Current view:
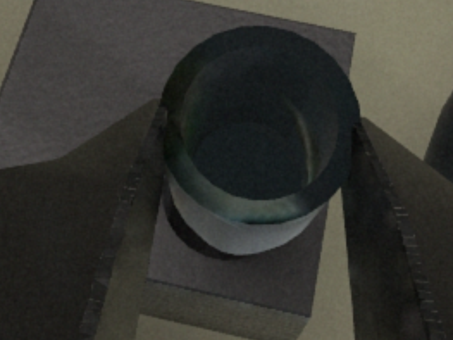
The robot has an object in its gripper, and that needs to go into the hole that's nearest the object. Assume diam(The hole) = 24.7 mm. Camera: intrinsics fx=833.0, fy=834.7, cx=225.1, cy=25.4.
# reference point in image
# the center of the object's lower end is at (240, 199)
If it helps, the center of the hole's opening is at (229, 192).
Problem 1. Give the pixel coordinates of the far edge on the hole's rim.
(236, 129)
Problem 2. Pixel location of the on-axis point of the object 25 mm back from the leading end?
(247, 169)
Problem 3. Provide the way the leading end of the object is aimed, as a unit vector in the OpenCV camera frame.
[-0.03, 0.37, 0.93]
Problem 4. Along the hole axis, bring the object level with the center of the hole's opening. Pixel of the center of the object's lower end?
(238, 212)
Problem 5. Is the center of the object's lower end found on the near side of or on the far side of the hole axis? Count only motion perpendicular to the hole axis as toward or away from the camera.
Near side
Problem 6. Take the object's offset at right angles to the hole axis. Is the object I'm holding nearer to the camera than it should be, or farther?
It's nearer than it should be.
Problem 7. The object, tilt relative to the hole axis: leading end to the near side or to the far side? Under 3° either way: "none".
Far side
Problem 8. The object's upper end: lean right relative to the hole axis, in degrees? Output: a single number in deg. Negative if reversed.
1
